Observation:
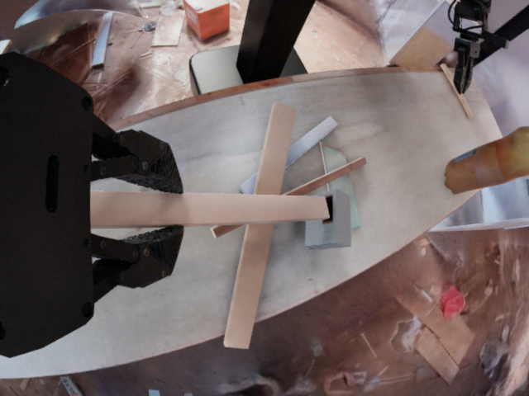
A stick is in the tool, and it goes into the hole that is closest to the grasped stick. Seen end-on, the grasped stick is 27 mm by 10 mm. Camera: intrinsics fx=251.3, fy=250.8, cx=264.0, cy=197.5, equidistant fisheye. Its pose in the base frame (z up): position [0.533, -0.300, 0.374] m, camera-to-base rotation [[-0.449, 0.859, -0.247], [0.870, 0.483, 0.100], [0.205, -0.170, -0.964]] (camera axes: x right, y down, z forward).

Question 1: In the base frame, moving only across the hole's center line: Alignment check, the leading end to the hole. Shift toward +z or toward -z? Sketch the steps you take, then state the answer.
Move toward the bottom of the picture ≈ 0.1 mm, along [0.95, 0.17, -0.27]
Move further from the camera ≈ 6.5 mm, along [-0.16, -0.49, -0.86]
z: 0.1 × -0.27 + 6.5 × -0.86 = -5.6 mm
Final answer: -z
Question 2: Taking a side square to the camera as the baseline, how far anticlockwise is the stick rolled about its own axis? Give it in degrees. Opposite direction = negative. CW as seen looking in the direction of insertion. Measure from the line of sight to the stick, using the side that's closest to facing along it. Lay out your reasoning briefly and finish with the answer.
Across its leading end, its midline runs from (322, 197) to (326, 218)
Square to the camera, that would run from (324, 196) to (324, 219)
So it's rolled about 15° anticlockwise
Final answer: 15
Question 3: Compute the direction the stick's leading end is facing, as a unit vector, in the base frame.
[-0.50, 0.77, -0.39]
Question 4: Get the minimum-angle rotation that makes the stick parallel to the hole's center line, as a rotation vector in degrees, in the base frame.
[0, -6, -12]
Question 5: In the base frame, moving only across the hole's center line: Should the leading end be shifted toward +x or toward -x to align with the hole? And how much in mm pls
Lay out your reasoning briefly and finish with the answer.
Move toward the bottom of the picture ≈ 0.1 mm, along [0.95, 0.17, -0.27]
Move further from the camera ≈ 6.5 mm, along [-0.16, -0.49, -0.86]
x: 0.1 × 0.95 + 6.5 × -0.16 = -0.9 mm
Final answer: 0.9 mm -x
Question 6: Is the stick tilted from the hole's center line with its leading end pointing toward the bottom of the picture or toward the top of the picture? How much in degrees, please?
14° up
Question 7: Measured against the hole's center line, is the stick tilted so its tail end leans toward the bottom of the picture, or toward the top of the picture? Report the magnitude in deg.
14° down
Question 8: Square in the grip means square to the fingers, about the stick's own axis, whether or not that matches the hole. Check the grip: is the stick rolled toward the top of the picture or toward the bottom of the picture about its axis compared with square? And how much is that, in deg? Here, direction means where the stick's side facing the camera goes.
14° up
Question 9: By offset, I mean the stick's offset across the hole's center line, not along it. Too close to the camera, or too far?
Too close.
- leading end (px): (324, 208)
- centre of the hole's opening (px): (327, 209)
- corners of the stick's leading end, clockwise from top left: (319, 198), (325, 196), (330, 217), (323, 219)
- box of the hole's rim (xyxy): [322, 195, 332, 222]
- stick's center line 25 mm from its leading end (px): (310, 208)
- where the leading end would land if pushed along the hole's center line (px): (331, 210)
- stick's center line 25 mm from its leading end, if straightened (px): (311, 203)
